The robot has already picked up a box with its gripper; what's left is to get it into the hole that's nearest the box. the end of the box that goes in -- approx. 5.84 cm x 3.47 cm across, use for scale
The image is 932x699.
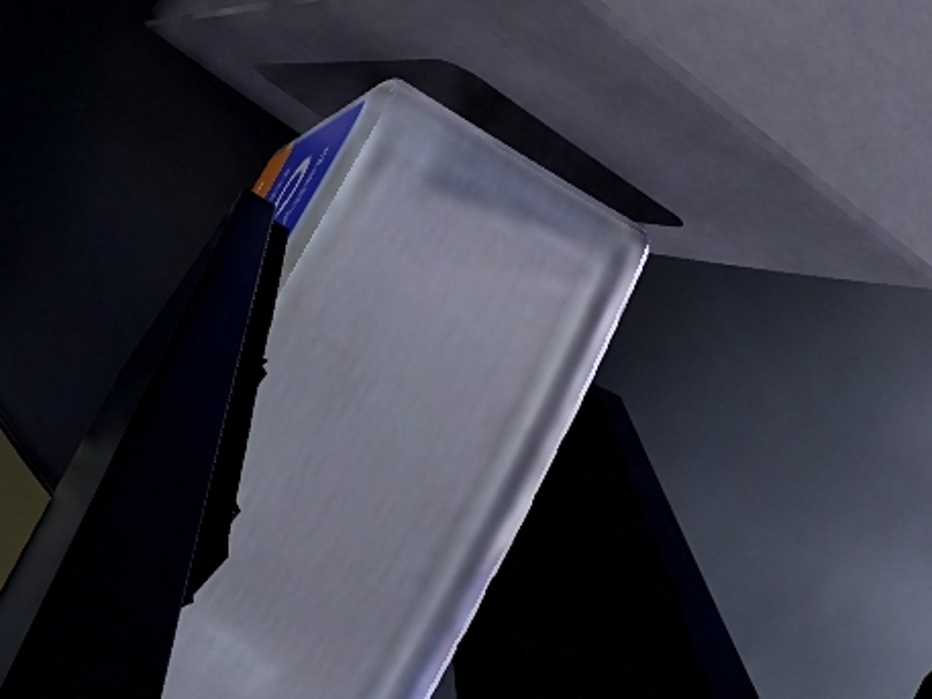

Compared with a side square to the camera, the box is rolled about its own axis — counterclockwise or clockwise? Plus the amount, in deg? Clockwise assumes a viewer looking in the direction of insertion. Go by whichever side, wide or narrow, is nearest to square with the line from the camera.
14.1° clockwise

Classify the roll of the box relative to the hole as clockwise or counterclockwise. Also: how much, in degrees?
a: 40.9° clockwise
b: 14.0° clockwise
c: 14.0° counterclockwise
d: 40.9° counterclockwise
c

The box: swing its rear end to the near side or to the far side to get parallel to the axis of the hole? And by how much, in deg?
3.7° to the far side

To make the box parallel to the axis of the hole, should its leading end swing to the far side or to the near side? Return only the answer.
Near side

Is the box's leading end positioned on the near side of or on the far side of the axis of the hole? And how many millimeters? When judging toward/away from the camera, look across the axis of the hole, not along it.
1.7 mm to the near side

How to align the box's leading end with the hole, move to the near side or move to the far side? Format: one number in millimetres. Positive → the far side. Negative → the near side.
1.7

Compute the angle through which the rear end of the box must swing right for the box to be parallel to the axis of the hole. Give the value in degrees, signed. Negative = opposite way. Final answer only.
-0.7
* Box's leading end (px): (444, 176)
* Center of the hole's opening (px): (441, 140)
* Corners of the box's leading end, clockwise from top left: (288, 137), (396, 66), (656, 222), (477, 250)
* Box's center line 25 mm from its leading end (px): (350, 352)
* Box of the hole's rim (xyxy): [245, 57, 696, 229]
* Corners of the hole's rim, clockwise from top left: (245, 64), (454, 57), (696, 229), (433, 192)
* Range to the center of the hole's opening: 14.5 cm
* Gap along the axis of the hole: 4.3 mm
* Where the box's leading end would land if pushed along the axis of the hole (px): (460, 147)
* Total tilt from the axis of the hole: 3.7°
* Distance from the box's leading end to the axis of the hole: 3.1 mm
